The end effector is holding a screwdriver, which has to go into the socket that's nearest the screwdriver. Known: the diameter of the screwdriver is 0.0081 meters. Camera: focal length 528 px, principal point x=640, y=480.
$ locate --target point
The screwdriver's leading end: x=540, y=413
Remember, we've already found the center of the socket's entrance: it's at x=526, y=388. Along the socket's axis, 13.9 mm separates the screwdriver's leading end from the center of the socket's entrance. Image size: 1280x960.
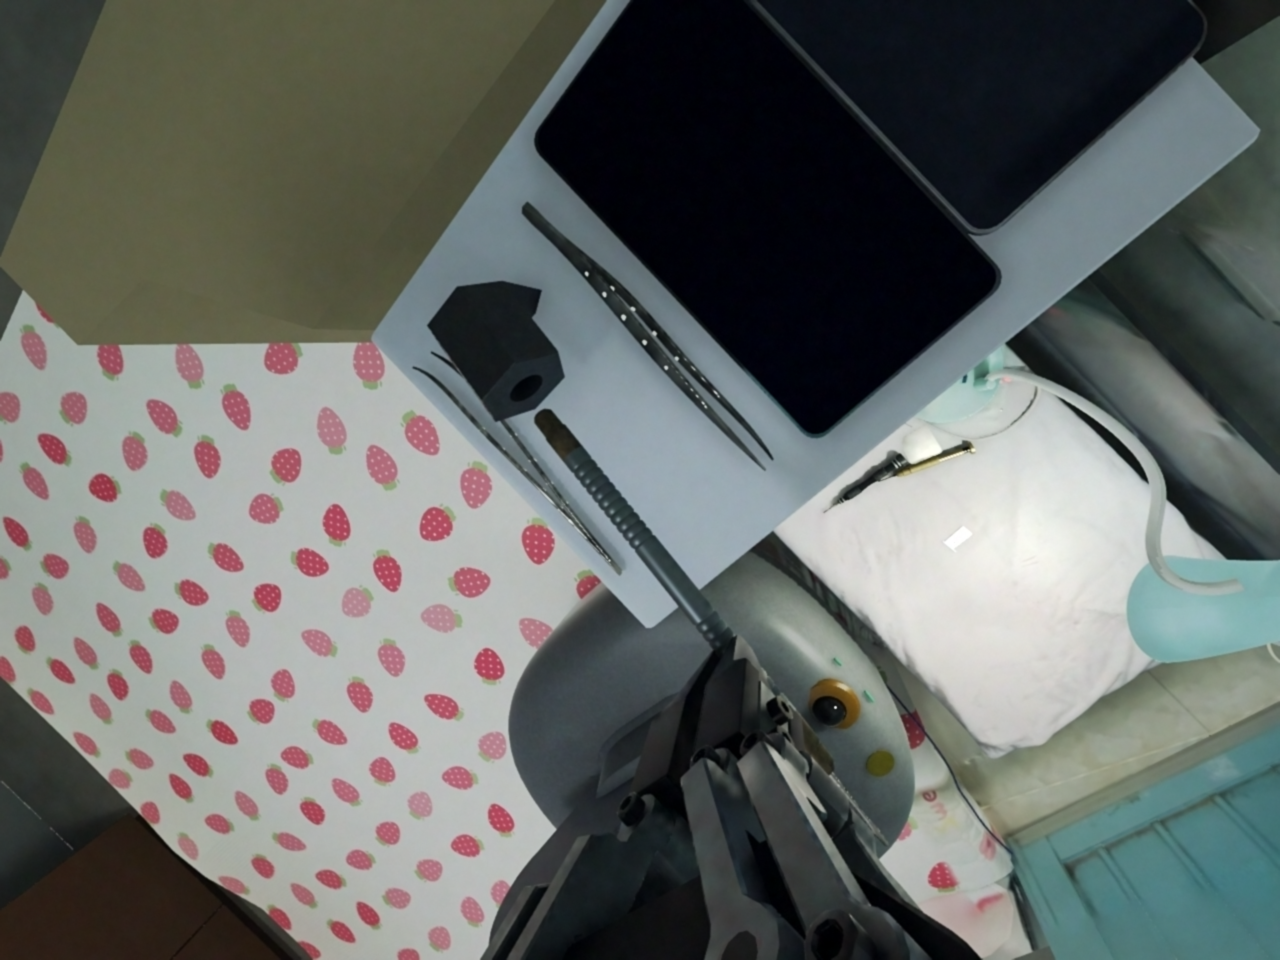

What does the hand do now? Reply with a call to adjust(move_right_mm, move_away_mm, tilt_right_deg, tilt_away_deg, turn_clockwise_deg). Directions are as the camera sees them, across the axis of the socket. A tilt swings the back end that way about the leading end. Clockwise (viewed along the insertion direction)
adjust(1.3, 6.2, -2, -4, 0)
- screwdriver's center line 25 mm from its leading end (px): x=586, y=470
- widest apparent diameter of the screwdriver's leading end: 22 px
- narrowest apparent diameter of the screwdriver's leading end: 8 px
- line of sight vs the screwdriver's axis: 68°
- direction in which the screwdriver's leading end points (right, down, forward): [-0.63, -0.76, 0.16]
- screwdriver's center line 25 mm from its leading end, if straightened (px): x=584, y=471
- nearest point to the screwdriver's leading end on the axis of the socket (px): x=548, y=417
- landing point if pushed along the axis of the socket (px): x=517, y=383
